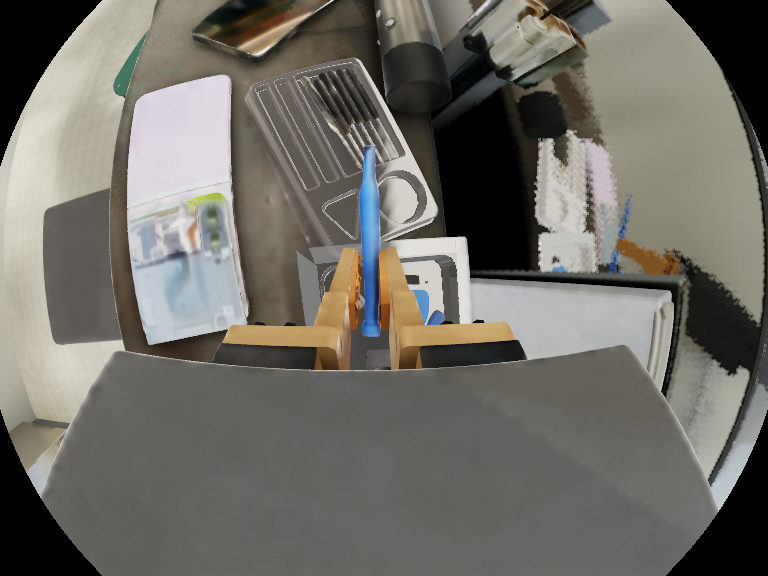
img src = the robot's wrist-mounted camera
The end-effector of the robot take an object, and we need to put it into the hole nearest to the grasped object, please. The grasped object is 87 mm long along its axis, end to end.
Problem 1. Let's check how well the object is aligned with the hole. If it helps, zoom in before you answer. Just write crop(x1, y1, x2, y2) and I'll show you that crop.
crop(320, 290, 440, 410)
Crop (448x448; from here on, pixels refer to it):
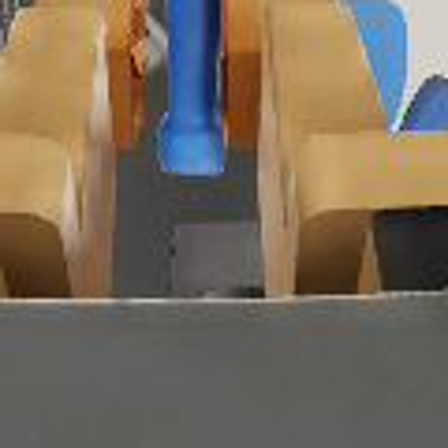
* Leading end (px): (192, 174)
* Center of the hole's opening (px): (236, 298)
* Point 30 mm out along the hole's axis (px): (229, 105)
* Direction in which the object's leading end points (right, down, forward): [0.00, 0.88, 0.47]
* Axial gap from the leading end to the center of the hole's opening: 20 mm
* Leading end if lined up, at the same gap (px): (231, 172)
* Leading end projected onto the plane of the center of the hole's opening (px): (199, 301)
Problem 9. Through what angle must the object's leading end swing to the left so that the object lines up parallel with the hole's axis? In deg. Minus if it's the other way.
-1
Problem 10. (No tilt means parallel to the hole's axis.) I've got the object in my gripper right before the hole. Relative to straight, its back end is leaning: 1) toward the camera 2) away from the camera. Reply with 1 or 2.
1
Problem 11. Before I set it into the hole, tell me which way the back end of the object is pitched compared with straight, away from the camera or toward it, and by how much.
Toward the camera by 9°
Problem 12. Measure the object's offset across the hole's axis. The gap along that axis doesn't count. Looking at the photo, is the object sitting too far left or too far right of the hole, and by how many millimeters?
Too far left, 5 mm
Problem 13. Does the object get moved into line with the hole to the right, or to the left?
right
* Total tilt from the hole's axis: 9°
